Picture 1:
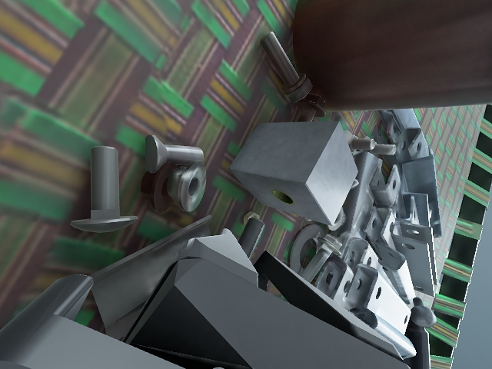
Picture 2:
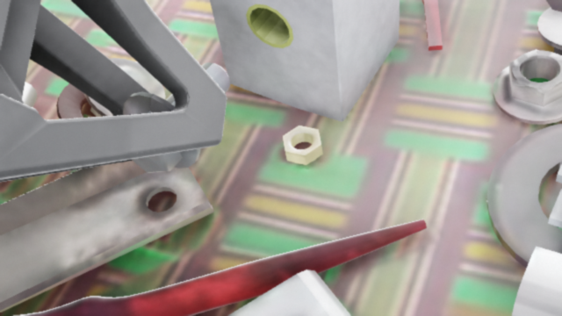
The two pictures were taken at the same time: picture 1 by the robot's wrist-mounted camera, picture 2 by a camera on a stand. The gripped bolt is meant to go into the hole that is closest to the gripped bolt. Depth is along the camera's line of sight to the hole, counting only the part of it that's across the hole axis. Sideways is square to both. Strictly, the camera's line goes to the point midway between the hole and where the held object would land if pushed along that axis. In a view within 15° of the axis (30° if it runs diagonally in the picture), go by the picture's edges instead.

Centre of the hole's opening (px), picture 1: [282, 197]
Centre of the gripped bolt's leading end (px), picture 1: [257, 220]
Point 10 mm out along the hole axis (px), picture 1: [275, 210]
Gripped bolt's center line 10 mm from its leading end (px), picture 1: [250, 236]
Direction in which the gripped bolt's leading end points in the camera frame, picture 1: [0.42, -0.82, 0.39]
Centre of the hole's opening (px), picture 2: [269, 26]
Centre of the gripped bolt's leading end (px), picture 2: [217, 75]
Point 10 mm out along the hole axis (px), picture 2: [251, 47]
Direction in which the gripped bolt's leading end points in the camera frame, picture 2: [0.51, -0.63, 0.59]
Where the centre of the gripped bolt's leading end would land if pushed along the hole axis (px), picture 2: [255, 30]
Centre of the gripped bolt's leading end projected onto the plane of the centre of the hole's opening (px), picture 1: [274, 191]
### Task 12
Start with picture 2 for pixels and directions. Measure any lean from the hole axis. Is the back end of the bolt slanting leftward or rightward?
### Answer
It slants leftward.
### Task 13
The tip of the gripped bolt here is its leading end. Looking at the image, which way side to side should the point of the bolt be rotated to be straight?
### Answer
Left
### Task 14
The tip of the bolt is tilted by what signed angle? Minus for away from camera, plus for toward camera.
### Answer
-6°
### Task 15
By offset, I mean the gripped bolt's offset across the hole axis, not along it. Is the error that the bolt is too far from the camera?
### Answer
Yes
